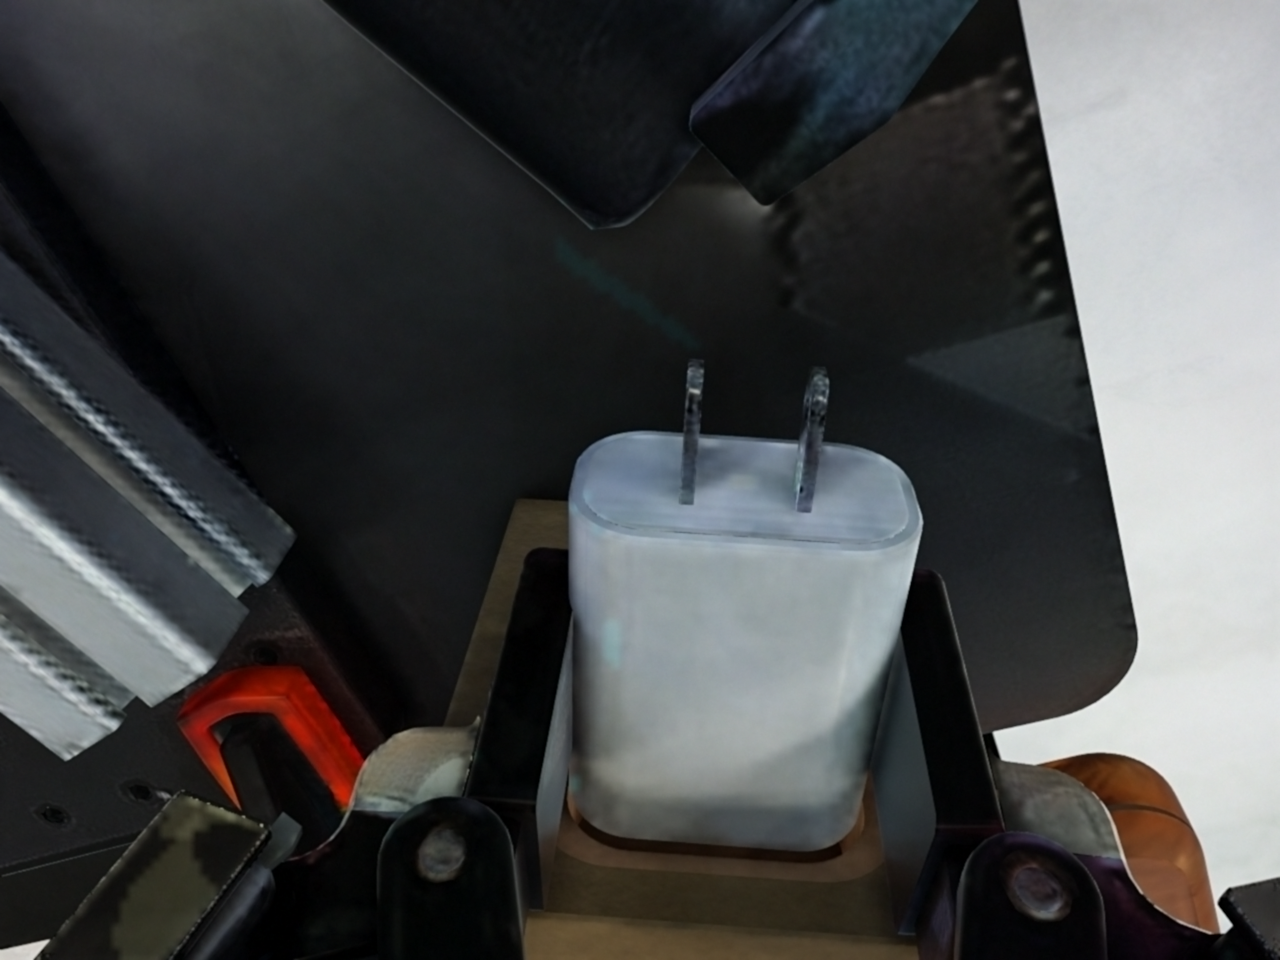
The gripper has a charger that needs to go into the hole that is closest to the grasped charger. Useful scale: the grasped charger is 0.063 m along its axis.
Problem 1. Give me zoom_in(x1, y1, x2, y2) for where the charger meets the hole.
zoom_in(280, 120, 1050, 890)
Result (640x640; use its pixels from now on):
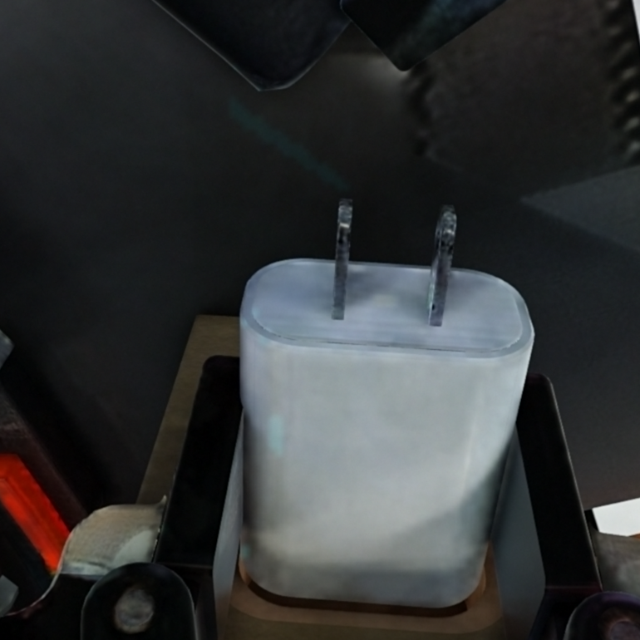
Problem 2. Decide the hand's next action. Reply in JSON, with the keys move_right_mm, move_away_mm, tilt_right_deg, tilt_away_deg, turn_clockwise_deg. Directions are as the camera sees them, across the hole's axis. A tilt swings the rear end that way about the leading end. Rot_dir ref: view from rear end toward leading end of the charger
{"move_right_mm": 0.3, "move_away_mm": -0.1, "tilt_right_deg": -1, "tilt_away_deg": 1, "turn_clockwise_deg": 0}
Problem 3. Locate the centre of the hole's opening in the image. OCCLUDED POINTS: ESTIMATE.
(361, 551)
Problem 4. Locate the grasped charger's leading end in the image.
(360, 546)
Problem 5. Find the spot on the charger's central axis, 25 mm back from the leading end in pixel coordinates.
(372, 429)
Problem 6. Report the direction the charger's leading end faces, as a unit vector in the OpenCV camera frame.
[-0.04, 0.85, 0.53]
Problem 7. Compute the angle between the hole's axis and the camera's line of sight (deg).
42.9
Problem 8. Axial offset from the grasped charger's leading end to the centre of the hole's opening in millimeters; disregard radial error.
1.1 mm
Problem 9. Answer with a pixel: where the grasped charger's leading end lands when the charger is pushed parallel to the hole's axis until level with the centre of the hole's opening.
(359, 550)
